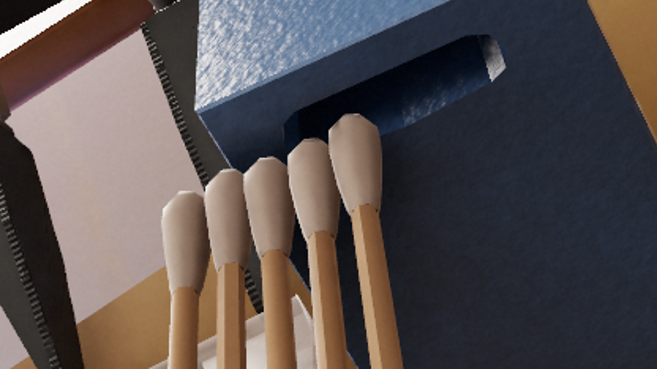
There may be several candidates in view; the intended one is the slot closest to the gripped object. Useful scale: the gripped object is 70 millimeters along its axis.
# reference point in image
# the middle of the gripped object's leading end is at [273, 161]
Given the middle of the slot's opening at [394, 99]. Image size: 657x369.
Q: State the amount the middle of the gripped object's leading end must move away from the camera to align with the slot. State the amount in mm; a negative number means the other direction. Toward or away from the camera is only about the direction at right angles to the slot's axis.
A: -3.2

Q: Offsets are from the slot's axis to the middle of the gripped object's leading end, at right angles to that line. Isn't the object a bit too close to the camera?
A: No

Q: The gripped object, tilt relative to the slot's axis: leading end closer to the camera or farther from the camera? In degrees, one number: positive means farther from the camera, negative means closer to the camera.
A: 0.0
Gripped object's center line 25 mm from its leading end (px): [283, 349]
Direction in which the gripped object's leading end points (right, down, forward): [0.02, -0.41, 0.91]
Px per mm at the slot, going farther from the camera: 9.5
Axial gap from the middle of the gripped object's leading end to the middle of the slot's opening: 3.1 mm
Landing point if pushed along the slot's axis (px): [272, 142]
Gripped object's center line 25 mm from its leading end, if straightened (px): [281, 349]
